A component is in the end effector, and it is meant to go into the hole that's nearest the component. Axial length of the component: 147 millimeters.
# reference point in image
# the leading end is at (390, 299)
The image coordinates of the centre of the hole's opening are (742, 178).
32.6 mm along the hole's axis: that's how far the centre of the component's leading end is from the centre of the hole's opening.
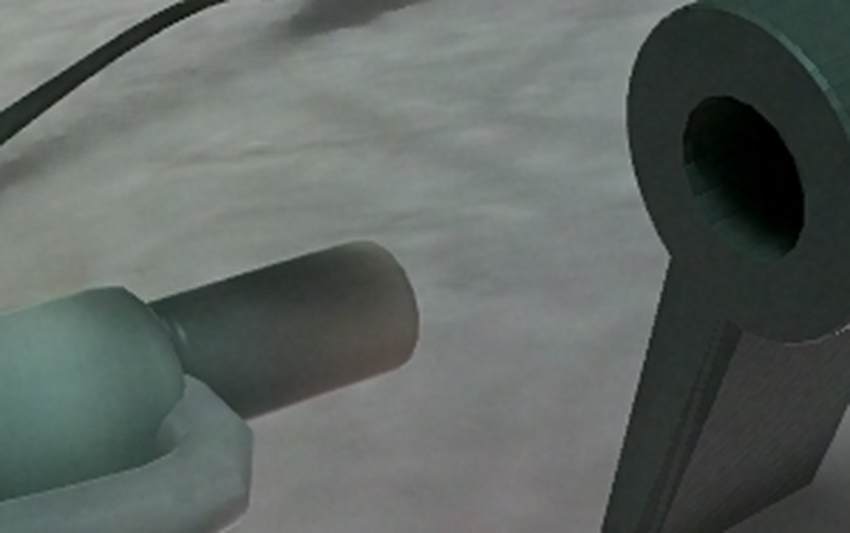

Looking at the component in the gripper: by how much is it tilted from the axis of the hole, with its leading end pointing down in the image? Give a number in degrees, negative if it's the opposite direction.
4
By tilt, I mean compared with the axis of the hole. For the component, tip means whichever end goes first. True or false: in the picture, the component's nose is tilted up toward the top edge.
False
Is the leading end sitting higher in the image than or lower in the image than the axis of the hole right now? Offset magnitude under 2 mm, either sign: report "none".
higher
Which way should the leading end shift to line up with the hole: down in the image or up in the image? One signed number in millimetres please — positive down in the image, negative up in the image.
3
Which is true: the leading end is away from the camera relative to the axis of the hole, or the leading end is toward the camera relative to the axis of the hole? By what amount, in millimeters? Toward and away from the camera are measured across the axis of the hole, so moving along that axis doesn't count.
away, 4 mm
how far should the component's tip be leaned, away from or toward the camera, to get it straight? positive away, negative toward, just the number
-2°
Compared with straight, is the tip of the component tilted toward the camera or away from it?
The tip is tilted 2° away from the camera.
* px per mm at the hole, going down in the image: 12.0
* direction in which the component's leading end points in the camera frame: [0.77, -0.31, 0.56]
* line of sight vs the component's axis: 60 deg
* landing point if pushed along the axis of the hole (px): (700, 161)
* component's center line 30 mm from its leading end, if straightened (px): (52, 450)
